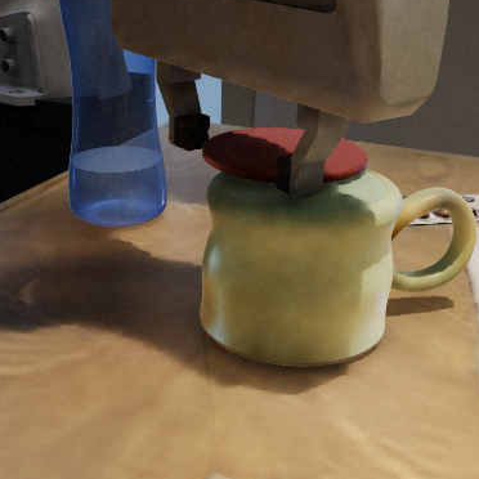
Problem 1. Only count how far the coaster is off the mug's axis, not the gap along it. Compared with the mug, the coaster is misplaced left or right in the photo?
Left
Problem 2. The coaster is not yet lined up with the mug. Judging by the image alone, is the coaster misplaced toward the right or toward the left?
Toward the left
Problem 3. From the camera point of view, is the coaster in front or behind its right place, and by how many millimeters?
Behind, 33.3 mm
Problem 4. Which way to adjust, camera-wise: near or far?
Near.
